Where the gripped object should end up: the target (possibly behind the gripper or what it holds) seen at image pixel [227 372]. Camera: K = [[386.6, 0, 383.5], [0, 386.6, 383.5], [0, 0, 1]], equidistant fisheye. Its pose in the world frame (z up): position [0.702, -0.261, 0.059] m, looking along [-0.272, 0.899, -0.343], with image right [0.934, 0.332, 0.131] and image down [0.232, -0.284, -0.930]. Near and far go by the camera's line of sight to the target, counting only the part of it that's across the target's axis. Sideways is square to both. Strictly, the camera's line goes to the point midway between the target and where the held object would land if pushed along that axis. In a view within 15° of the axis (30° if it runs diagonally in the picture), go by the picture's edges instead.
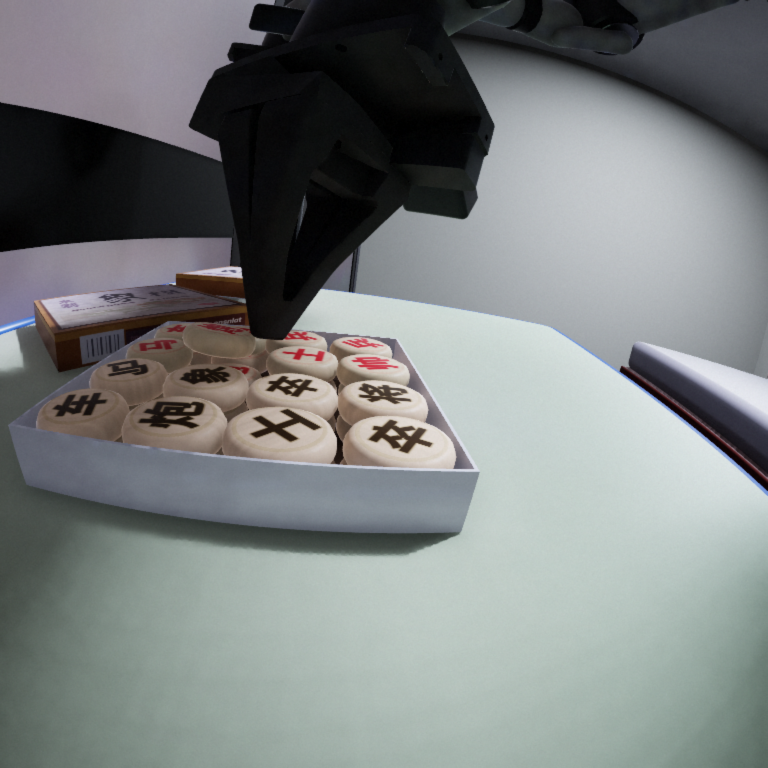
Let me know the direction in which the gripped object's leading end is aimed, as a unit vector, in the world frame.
[-0.06, -0.18, -0.98]
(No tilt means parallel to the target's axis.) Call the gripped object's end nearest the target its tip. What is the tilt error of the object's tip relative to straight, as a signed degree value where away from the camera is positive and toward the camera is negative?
-5°
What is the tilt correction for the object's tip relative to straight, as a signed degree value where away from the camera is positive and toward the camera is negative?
+5°
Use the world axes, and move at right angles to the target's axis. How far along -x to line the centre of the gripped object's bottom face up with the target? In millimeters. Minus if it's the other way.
-1.5
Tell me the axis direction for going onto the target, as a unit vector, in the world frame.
[0.00, 0.00, -1.00]
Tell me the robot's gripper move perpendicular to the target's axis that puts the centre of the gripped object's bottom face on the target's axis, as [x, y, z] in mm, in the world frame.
[1.5, 3.9, 0.0]
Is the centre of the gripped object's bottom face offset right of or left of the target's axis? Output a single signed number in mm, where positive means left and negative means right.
3.7
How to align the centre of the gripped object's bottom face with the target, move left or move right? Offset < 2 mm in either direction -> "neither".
Right
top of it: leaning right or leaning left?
right
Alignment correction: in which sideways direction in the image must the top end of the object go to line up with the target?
Left
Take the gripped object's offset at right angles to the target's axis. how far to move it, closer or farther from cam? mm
farther, 1.9 mm
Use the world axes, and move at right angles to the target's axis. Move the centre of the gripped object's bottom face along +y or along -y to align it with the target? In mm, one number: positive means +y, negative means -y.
3.9
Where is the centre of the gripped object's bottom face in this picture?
(217, 350)
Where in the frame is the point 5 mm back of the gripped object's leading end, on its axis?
(219, 336)
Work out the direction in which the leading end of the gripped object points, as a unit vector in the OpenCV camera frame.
[-0.25, 0.95, 0.20]
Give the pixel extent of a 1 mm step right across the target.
2.7
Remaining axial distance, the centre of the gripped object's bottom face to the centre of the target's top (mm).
8.8 mm
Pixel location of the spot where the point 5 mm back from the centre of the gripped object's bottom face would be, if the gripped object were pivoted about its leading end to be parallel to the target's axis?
(217, 336)
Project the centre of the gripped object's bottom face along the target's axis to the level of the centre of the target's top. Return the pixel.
(217, 374)
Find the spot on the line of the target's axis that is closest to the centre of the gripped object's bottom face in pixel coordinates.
(227, 349)
